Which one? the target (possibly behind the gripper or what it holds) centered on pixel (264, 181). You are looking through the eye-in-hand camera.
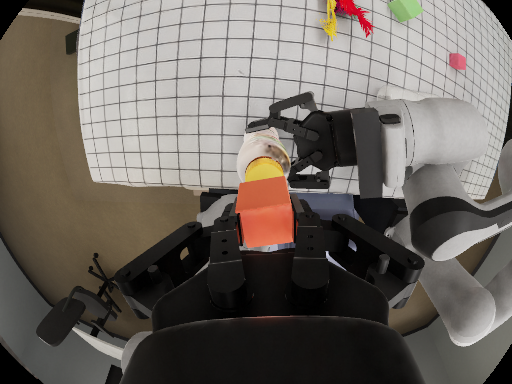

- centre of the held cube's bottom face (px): (265, 197)
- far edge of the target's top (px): (266, 198)
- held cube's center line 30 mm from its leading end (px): (267, 223)
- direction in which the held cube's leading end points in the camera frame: [0.01, -0.56, 0.83]
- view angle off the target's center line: 24.7 deg
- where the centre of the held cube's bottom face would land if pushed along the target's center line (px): (264, 178)
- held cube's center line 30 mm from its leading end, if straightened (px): (267, 219)
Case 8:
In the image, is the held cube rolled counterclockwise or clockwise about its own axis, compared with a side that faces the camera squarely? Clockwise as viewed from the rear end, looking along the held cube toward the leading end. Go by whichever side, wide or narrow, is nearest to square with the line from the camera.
counterclockwise
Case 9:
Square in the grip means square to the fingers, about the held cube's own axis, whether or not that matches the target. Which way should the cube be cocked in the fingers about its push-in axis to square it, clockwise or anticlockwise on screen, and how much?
clockwise, 6.9°
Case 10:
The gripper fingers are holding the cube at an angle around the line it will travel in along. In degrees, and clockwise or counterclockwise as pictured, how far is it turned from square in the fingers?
6.9 degrees, counterclockwise
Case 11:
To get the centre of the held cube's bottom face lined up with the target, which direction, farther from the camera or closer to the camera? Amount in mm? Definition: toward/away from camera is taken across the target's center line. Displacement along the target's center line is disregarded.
farther, 3.5 mm
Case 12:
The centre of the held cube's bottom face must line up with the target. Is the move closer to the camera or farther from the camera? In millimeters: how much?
farther, 3.5 mm
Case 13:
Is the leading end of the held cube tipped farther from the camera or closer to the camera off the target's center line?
closer
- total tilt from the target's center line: 6.8 deg
